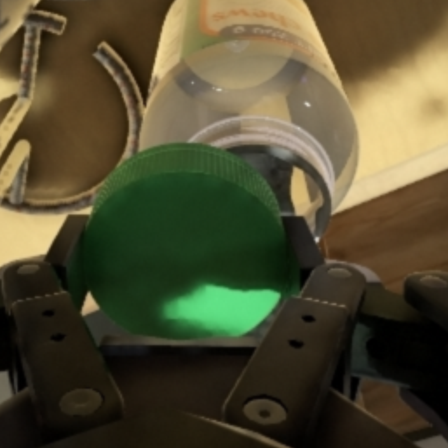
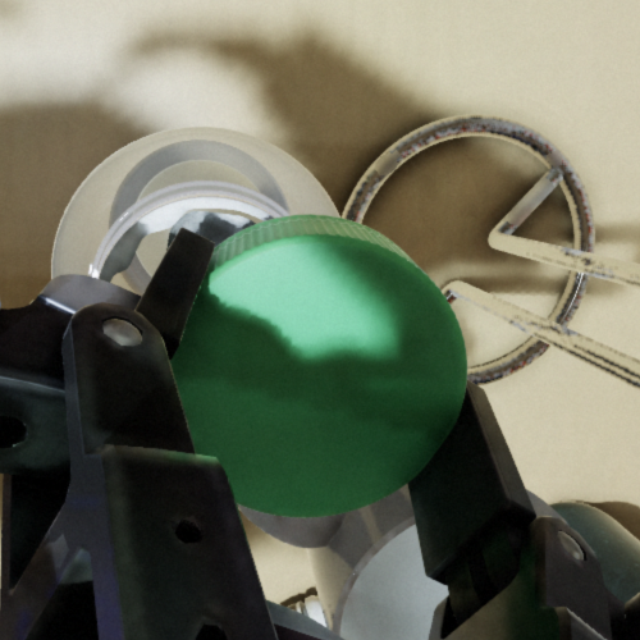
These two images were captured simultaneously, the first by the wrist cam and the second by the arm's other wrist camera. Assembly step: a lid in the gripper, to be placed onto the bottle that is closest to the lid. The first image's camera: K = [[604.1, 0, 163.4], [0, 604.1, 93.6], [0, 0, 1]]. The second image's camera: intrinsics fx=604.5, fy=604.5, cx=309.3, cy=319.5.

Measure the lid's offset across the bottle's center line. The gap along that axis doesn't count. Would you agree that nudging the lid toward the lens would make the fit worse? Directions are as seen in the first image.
No

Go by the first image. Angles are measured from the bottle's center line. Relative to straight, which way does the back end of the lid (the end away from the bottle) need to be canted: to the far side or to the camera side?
Far side

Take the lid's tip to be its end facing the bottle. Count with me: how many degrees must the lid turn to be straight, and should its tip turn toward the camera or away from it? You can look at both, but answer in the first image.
7 degrees, toward the camera.

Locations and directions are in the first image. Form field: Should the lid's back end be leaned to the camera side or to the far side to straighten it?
The back end should be leaned 7° to the far side.

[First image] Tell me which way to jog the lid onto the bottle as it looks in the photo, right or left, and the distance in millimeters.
Right, 20.9 millimeters

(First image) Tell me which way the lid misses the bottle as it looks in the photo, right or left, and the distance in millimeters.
Left, 20.9 millimeters
